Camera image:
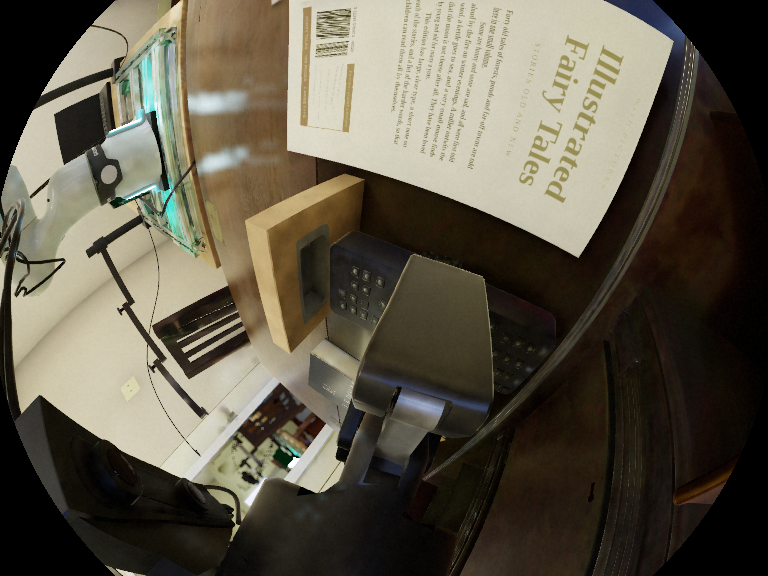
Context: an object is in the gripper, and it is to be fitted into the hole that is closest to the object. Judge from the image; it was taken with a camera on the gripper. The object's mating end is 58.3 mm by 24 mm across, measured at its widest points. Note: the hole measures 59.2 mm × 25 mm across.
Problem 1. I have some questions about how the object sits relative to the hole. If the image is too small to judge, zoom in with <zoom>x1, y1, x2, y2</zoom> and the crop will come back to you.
<zoom>250, 100, 650, 500</zoom>
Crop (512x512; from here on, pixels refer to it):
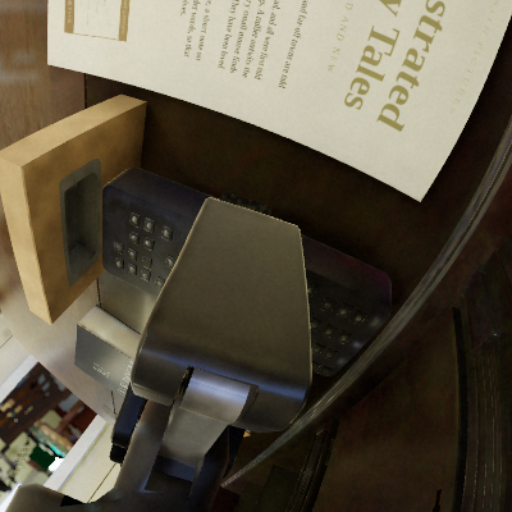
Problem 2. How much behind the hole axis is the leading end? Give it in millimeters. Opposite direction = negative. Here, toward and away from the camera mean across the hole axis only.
1.4
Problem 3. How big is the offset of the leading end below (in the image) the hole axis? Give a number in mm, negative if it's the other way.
-10.8
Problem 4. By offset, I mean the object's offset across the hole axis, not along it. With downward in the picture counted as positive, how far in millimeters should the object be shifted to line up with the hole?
+10.8 mm
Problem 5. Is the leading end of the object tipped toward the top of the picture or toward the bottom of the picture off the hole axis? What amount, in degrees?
1° down
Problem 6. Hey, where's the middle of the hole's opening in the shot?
(82, 227)
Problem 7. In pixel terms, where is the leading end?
(113, 219)
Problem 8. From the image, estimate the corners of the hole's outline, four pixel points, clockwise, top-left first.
(63, 192), (97, 169), (97, 253), (71, 278)
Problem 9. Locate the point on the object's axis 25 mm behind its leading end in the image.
(155, 238)
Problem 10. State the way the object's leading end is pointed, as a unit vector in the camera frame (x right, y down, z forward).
[-0.88, -0.40, 0.27]
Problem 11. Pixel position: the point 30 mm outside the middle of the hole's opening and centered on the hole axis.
(129, 251)
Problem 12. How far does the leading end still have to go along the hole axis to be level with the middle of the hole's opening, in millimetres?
13.6 mm
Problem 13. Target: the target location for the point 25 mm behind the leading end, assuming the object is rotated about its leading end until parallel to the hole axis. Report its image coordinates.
(155, 239)
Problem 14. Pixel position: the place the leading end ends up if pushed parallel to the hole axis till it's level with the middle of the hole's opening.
(93, 209)
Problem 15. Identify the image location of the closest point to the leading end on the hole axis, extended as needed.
(103, 237)
